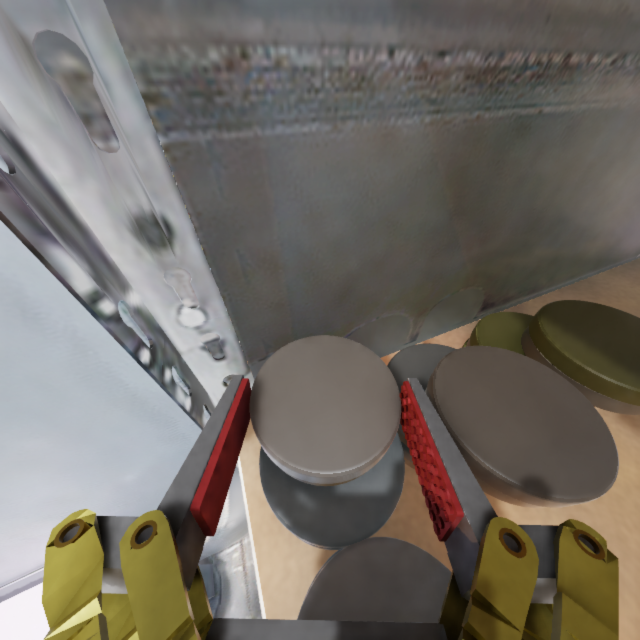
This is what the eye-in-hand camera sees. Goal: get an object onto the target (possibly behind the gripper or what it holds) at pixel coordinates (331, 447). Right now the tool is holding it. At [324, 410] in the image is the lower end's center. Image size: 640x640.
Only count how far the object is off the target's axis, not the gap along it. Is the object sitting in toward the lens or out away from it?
out

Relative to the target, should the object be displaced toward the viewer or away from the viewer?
Toward the viewer

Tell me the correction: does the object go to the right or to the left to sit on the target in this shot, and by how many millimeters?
To the right, 4.3 millimeters

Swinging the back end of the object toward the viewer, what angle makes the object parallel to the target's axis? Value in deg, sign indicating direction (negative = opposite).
0

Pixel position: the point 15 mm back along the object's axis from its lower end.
[324, 398]

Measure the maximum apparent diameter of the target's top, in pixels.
162

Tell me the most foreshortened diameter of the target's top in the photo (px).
145

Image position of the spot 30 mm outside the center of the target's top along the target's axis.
[332, 425]

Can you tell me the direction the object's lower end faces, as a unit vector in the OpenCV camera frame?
[0.00, 0.71, 0.70]

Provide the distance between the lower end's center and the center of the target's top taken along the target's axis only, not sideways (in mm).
2.2

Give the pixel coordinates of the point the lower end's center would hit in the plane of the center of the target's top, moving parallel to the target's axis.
[324, 412]
